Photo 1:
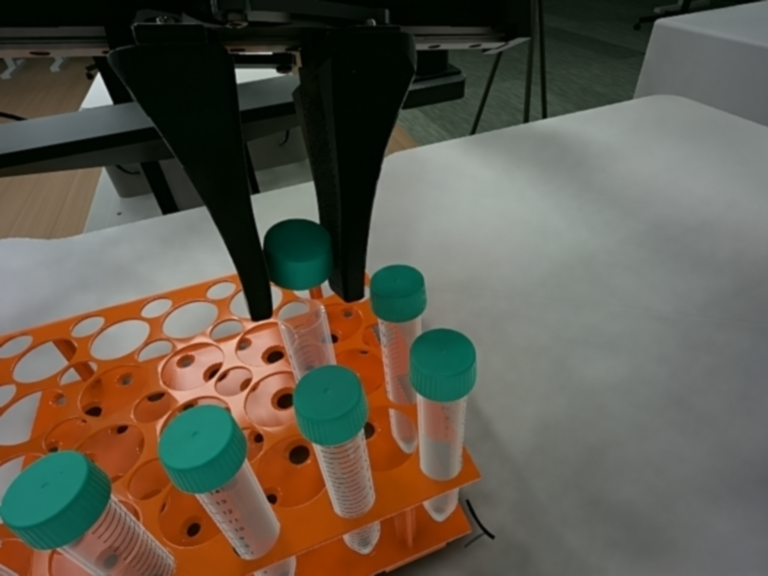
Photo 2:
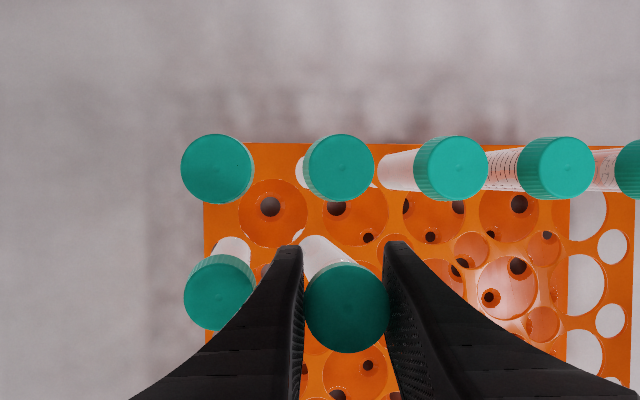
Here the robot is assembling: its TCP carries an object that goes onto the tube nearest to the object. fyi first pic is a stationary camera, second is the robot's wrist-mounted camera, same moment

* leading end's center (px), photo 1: (298, 265)
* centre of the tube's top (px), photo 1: (301, 314)
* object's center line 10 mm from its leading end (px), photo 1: (297, 242)
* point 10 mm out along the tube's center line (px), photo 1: (295, 292)
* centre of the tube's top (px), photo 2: (341, 285)
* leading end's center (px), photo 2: (344, 304)
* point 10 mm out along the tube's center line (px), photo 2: (348, 294)
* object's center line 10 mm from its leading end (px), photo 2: (347, 308)
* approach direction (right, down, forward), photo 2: [-0.14, -0.05, 0.99]
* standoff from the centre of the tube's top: 20 mm
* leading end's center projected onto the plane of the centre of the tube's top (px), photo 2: (331, 285)
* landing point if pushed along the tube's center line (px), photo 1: (309, 312)
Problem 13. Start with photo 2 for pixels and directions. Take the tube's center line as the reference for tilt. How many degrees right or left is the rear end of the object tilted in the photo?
8° left.
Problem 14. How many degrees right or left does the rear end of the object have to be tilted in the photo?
8° right.
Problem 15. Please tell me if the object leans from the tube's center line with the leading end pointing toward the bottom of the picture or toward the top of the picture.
down
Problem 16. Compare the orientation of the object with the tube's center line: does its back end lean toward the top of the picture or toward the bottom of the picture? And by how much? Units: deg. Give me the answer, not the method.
11° up
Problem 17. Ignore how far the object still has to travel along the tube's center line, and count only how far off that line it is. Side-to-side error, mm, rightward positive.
-3 mm
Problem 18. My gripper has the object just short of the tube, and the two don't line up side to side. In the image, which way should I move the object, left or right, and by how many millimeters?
Right, 3 mm
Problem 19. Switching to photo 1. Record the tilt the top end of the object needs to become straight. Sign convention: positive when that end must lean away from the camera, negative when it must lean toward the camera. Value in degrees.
10°
